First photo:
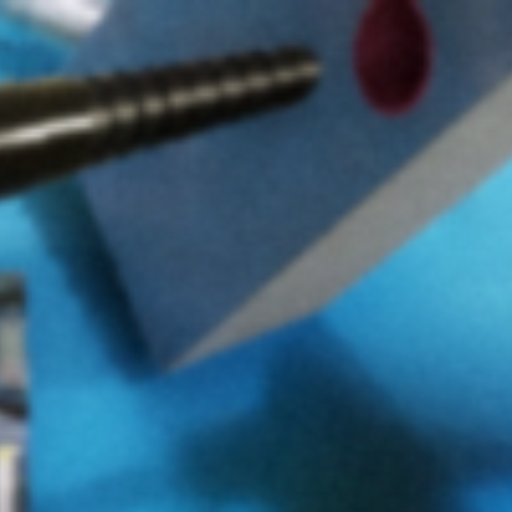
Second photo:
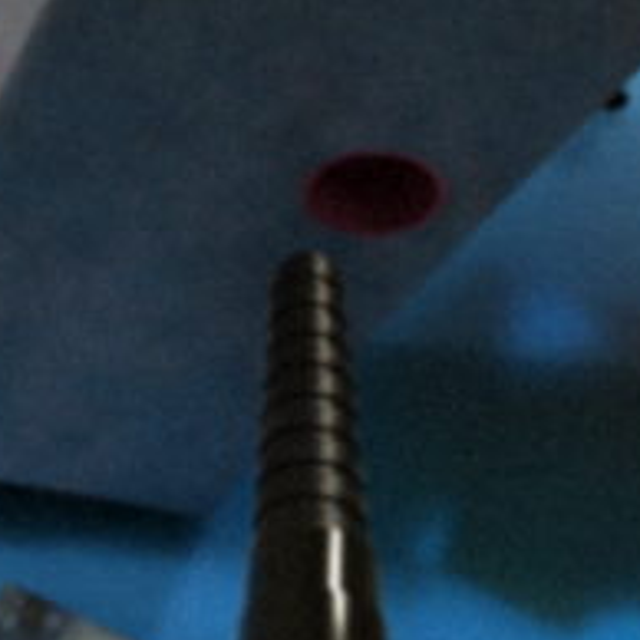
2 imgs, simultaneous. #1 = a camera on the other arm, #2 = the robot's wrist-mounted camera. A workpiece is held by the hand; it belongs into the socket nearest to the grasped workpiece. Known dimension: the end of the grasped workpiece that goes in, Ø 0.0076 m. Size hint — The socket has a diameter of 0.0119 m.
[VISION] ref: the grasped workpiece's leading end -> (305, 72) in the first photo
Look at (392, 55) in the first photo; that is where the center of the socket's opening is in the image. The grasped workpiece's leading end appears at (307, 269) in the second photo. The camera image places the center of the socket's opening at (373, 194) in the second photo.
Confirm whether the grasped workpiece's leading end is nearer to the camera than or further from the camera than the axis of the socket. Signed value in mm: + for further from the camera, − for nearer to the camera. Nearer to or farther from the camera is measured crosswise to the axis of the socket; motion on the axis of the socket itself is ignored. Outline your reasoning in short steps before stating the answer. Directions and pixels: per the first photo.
The first photo: leading end at (305, 72), socket at (392, 55)
The second photo: leading end at (307, 269), socket at (373, 194)
Let g be the gap along the axis, d the offset away from the first photo's camera, and s the offset downward in the first photo
s ≈ -1.6 mm
In the first photo it looks 9.3 mm out along the axis: 0.77 g + 0.64 d = 9.3
In the second photo it looks -6.2 mm across the axis (right is positive): -0.73 d + 0.68 s = -6.2
Solving: g = 6.3 mm, d = 7.0 mm
Answer: 7.0

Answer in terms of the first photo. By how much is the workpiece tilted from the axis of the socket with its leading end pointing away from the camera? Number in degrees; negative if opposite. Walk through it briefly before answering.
If it were straight, the workpiece would be seen about 52° from end-on
It's seen about 46° from end-on
Its back end leans 52 - 46 = 6° nearer to the camera, so its leading end points further from the camera
Answer: 6

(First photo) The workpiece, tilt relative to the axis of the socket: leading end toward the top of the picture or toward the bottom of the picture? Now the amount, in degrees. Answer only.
6° down

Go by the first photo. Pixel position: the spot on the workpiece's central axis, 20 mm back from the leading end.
(172, 103)

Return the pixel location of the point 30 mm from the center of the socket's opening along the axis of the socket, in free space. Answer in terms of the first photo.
(173, 138)

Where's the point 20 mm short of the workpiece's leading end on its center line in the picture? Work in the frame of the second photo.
(308, 422)

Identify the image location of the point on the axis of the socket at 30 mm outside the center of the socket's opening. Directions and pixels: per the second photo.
(379, 454)

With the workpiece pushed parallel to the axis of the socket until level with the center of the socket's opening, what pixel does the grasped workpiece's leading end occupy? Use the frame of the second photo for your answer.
(307, 219)

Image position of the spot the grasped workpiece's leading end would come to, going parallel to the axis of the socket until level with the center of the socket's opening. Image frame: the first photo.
(349, 55)

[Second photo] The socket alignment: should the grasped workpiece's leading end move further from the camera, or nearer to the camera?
Nearer

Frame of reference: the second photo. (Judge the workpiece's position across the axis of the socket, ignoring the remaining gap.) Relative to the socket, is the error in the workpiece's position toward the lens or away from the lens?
Away from the lens
